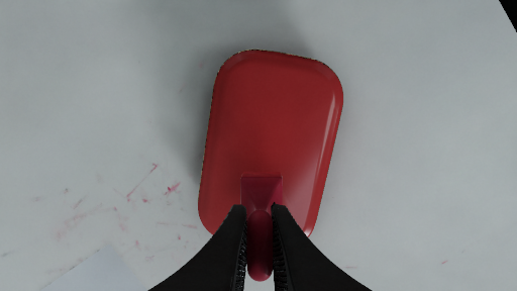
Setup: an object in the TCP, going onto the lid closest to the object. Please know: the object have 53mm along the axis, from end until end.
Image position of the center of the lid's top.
(265, 159)
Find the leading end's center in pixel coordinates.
(262, 207)
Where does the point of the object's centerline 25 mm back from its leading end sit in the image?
(261, 223)
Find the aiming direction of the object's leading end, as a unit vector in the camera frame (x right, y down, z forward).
[0.03, -0.10, 0.99]
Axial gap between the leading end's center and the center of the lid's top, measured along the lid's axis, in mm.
Hard to tell from nearly end-on: about 16 to 35 mm. A side view would settle it.
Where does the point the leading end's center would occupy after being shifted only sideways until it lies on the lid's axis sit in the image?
(264, 171)
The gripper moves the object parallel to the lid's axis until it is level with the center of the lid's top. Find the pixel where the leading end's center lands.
(263, 189)
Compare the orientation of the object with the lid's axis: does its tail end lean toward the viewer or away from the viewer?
toward
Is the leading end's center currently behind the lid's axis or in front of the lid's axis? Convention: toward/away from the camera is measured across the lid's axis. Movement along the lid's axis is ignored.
behind
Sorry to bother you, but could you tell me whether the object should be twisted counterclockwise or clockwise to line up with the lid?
Clockwise
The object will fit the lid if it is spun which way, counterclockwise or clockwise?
clockwise
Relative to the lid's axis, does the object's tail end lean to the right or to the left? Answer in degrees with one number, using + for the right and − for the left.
1
